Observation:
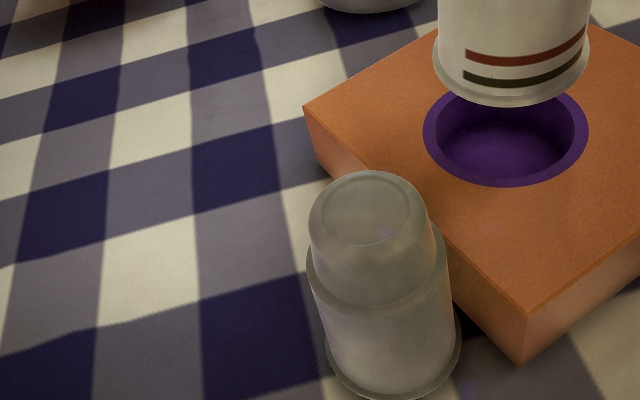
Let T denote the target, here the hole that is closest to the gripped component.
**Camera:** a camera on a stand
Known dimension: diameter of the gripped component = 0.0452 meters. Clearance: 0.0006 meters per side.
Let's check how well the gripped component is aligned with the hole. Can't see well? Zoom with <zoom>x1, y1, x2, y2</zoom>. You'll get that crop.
<zoom>340, 0, 640, 300</zoom>
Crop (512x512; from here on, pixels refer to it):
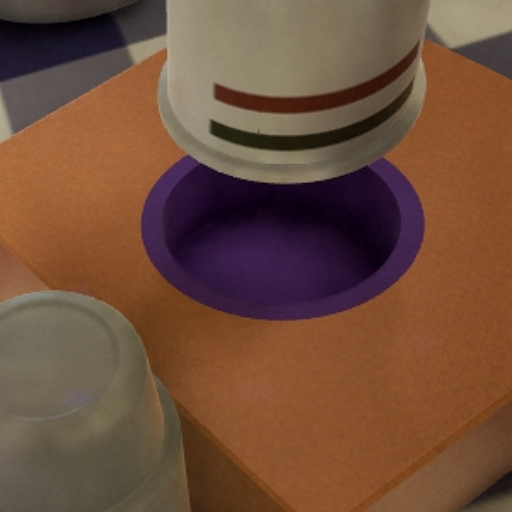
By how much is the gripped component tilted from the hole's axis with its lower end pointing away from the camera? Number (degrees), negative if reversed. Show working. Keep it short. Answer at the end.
If it were straight, the gripped component would be seen about 52° from end-on
It's seen about 47° from end-on
Its upper end leans 52 - 47 = 5° nearer to the camera, so its lower end points further from the camera
Final answer: 5
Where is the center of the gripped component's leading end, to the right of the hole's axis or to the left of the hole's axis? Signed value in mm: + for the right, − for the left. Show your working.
Lower end at [286, 94], hole at [277, 217]
Gap along the axis ≈ 31.0 mm
Pushed straight in, it lands at [278, 219]
Its miss has a component of 1.1 px to the right
Scale that way ≈ 5.16 px/mm
Offset = 1.1 / 5.16 = 0.2 mm
Final answer: 0.2
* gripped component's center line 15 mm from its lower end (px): [292, 26]
